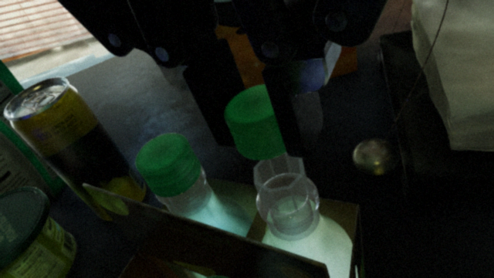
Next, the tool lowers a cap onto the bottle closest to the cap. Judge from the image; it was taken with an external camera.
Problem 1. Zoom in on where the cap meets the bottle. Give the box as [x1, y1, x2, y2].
[190, 80, 330, 220]
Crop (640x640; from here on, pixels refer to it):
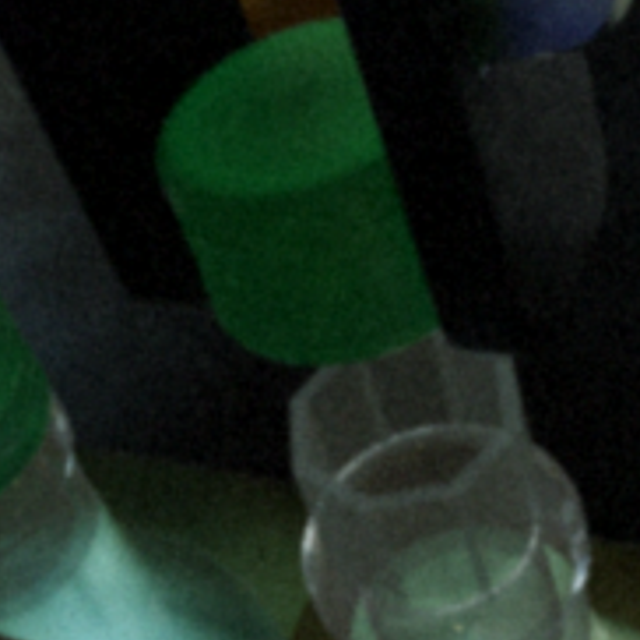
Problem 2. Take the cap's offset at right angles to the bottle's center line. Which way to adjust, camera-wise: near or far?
Near.
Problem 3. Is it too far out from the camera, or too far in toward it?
Too far out from the camera, 11 mm.
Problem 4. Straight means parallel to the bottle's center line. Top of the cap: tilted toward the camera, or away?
Away
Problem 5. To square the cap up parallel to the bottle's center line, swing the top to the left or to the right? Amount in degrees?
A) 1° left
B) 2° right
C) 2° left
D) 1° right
B
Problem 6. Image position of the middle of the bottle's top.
[401, 412]
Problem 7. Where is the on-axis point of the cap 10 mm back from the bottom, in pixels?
[328, 179]
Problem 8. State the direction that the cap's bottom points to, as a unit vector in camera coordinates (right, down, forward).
[0.31, 0.73, 0.61]
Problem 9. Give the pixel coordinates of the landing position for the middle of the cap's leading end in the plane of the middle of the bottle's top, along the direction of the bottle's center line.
[376, 317]
